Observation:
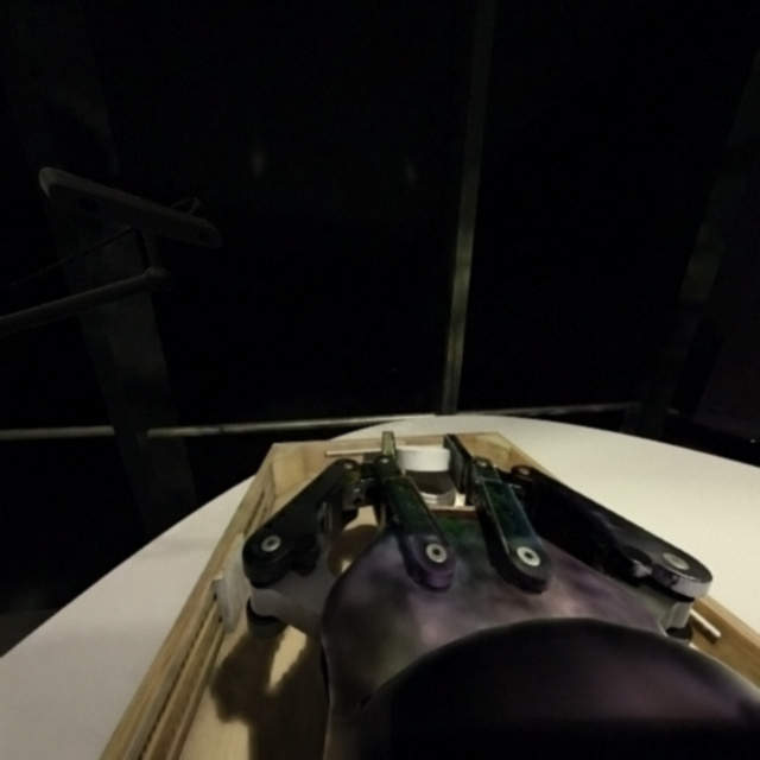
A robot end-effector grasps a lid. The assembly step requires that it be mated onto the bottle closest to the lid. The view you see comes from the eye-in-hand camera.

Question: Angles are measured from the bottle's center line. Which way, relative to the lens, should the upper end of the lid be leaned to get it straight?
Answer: Toward the lens
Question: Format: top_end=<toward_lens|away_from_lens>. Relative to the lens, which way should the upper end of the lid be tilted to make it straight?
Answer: top_end=toward_lens
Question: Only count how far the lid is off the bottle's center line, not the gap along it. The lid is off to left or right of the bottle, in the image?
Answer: Left
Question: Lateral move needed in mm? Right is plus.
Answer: 7.2 mm
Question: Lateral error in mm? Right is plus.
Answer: -7.2 mm
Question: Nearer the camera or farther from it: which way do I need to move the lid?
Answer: Farther from it.
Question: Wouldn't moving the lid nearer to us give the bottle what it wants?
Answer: No
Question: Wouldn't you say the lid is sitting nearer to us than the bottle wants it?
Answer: Yes
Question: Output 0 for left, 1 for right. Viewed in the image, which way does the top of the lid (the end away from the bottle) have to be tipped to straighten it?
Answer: 1
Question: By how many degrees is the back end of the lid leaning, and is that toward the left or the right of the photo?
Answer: 5.9°, toward the left.
